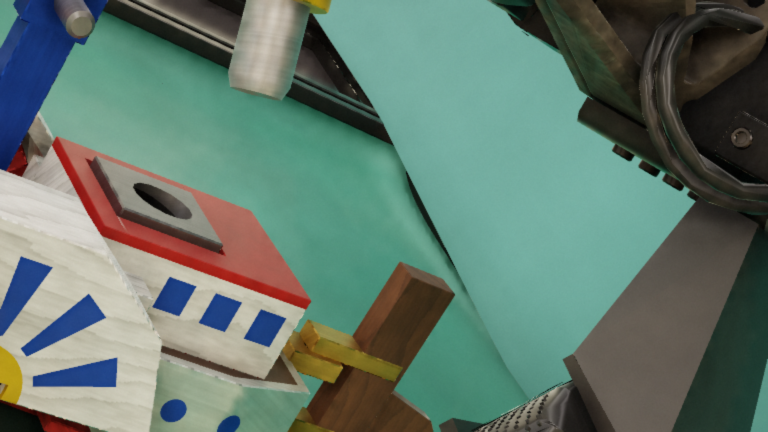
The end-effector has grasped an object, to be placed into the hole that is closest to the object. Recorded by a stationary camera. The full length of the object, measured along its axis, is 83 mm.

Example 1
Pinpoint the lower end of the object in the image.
[255, 93]

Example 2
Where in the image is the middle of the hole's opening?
[162, 201]

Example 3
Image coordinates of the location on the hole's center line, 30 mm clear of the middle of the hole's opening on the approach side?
[227, 87]

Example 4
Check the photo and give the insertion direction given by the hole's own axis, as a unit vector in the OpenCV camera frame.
[-0.50, 0.83, 0.25]

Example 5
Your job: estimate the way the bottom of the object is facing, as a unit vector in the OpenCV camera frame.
[-0.24, 0.97, -0.03]

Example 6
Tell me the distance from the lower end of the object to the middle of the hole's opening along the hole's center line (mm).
33 mm

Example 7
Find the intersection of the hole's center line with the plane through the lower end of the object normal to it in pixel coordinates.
[233, 76]

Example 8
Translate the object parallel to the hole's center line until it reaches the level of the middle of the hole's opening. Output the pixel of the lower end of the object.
[184, 218]

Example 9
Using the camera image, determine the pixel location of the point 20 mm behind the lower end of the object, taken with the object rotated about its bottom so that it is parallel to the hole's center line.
[300, 15]

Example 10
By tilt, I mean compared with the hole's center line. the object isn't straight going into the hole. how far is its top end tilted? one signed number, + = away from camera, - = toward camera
+18°

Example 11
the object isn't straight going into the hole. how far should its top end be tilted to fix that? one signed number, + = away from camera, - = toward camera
-18°

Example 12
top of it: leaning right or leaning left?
left

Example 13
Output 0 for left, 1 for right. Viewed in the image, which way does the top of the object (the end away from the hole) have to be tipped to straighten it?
1

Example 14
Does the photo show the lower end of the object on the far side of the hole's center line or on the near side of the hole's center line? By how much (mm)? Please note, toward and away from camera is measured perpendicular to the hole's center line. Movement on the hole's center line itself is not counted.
near side, 3 mm

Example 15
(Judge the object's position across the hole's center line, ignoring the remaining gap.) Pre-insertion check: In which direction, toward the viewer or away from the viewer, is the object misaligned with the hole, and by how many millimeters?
Toward the viewer, 3 mm

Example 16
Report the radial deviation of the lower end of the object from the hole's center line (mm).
7 mm
